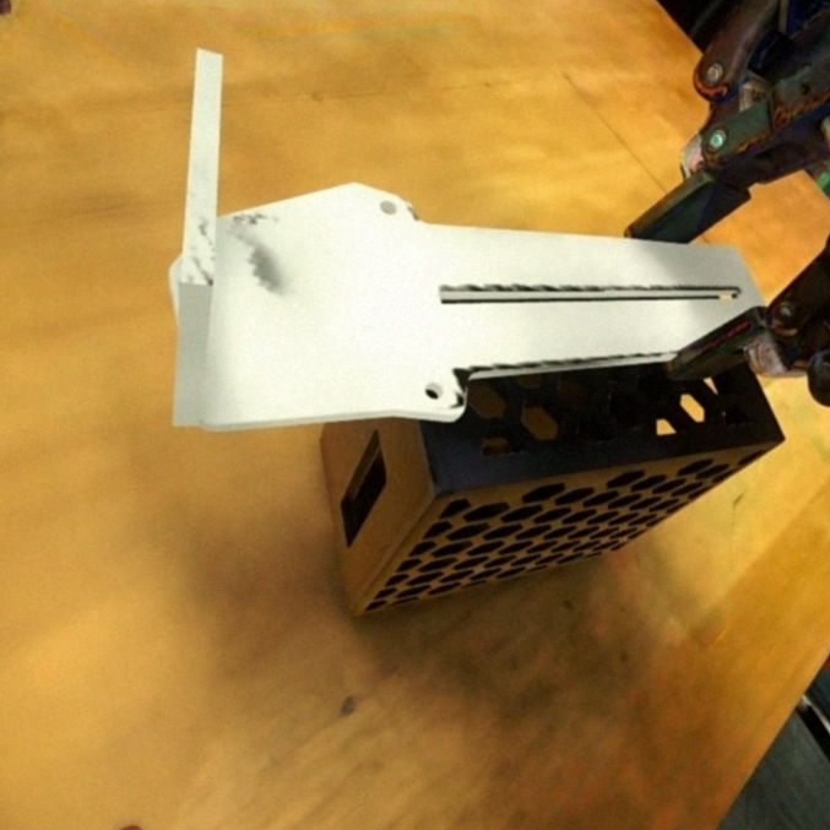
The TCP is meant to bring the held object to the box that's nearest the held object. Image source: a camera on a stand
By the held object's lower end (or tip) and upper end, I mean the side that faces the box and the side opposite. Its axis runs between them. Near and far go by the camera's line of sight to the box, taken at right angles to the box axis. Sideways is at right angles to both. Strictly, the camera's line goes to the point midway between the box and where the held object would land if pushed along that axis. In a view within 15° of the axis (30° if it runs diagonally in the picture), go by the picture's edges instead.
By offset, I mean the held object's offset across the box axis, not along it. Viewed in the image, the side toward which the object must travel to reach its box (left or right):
Right
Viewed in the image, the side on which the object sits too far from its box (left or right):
Left
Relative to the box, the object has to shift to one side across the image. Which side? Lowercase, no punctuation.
right
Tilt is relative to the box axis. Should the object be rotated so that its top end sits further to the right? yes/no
no
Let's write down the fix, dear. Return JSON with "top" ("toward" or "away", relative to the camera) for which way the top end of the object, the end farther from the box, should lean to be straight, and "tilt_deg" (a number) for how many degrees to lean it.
{"top": "away", "tilt_deg": 1.9}
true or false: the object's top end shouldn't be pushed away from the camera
false
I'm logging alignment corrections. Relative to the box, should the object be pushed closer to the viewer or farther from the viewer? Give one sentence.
It should be pushed farther from the viewer.
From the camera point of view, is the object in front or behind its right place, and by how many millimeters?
In front, 27.5 mm
